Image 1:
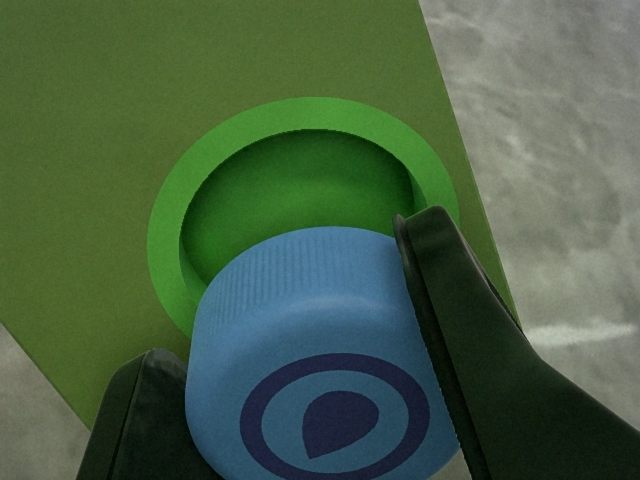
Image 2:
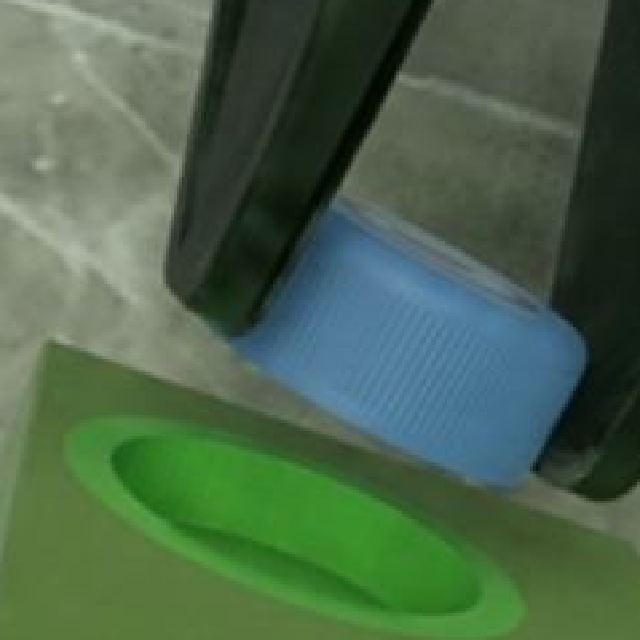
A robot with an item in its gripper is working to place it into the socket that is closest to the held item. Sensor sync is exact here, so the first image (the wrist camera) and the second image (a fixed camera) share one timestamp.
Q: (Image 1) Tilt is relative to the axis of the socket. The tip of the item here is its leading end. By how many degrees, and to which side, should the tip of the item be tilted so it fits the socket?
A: 7° to the left

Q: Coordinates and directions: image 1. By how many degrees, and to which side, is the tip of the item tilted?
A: 7° to the right

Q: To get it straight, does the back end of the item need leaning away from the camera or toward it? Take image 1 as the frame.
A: Toward the camera

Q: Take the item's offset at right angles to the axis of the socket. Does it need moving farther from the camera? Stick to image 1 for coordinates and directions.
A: No.

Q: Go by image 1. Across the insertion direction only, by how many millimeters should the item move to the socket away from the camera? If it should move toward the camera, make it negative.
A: -6.4 mm
